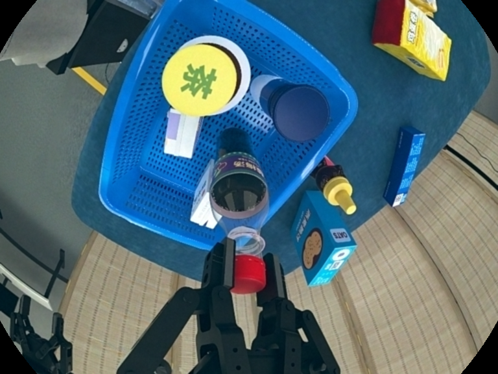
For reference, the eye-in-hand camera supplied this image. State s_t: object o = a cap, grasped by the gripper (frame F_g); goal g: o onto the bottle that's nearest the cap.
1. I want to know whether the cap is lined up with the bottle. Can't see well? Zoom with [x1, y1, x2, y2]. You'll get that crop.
[180, 220, 280, 320]
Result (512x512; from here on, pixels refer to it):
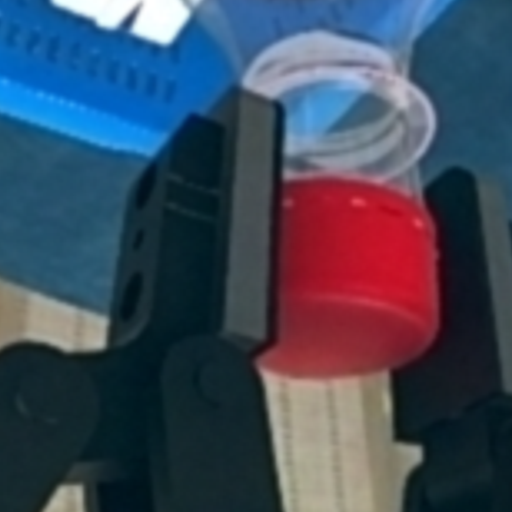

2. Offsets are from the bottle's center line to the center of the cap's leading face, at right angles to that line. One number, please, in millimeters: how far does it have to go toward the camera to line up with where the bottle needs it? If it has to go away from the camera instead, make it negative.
-3.2 mm

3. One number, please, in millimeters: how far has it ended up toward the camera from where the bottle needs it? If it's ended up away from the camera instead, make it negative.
+3.2 mm

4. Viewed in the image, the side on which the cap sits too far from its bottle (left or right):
Left

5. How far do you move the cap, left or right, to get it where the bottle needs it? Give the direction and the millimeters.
2.3 mm right

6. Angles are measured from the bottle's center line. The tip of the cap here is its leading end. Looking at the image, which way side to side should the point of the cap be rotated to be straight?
Left

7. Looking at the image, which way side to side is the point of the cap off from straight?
Right

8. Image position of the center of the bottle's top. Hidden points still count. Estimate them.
(340, 224)

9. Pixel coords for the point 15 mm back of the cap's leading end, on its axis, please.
(325, 329)

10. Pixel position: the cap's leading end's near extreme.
(318, 176)

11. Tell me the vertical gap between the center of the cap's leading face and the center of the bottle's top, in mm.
3.5 mm

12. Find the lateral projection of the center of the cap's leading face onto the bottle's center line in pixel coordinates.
(342, 244)

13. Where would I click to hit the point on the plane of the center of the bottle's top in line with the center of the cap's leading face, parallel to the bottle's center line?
(323, 214)

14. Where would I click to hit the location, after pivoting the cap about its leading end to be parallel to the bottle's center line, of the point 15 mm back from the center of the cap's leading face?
(335, 328)

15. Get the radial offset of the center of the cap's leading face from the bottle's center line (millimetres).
3.9 mm
